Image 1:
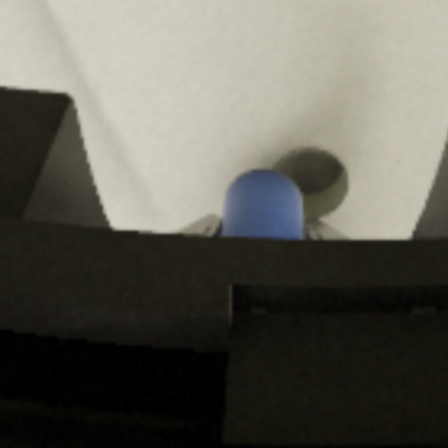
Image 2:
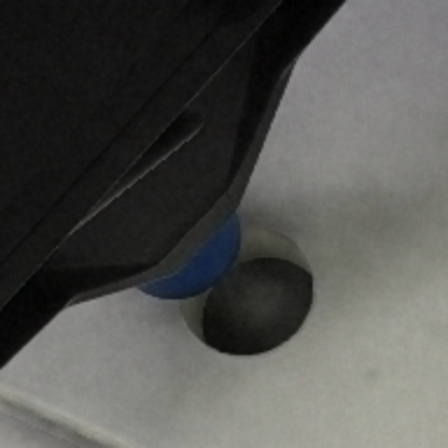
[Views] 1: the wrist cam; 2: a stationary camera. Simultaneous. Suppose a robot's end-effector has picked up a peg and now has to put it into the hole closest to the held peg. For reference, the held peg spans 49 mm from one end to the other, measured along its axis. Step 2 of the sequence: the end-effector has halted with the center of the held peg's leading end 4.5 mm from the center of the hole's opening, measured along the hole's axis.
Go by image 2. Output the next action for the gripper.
Move the peg 0.0079 m right and 0.0055 m toward the bottom of the picture. Then push it straight in.
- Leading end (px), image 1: [263, 203]
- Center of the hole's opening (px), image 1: [308, 184]
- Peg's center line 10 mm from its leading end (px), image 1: [262, 222]
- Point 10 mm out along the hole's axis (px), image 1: [309, 202]
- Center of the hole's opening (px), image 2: [246, 289]
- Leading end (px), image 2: [177, 238]
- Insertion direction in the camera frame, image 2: [0.12, 0.26, 0.96]
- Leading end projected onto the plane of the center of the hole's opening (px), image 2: [185, 249]
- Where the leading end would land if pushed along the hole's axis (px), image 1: [263, 194]
